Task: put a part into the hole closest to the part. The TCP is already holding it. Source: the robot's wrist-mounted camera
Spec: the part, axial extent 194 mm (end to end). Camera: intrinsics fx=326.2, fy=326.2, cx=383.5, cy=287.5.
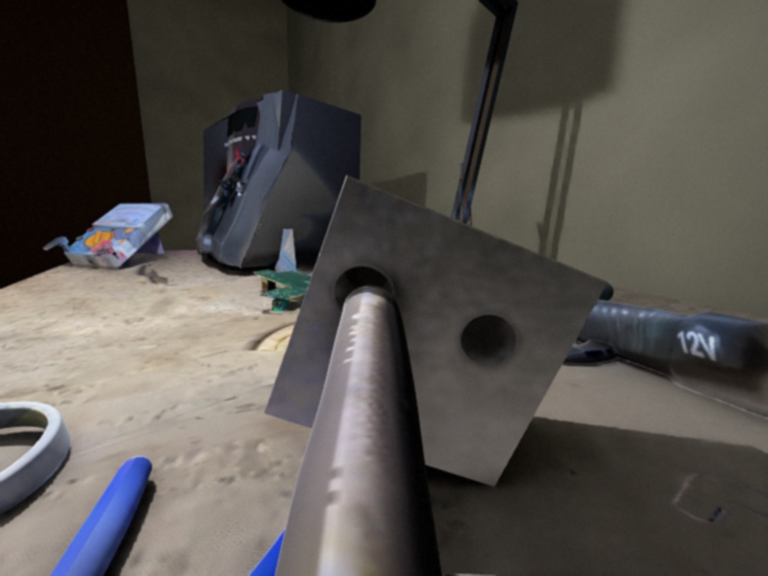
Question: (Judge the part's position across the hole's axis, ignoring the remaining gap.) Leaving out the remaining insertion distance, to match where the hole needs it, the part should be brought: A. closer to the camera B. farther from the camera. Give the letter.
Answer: A

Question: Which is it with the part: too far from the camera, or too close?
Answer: Too far from the camera, 5.1 mm.

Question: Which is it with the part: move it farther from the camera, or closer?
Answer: Move it closer to the camera, 5.1 mm.

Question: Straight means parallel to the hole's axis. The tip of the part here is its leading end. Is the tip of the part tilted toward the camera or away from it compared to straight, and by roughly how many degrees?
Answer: Toward the camera, 4°

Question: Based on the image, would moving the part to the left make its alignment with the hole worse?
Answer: No

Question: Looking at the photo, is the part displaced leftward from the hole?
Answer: No

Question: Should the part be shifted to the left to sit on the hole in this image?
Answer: Yes
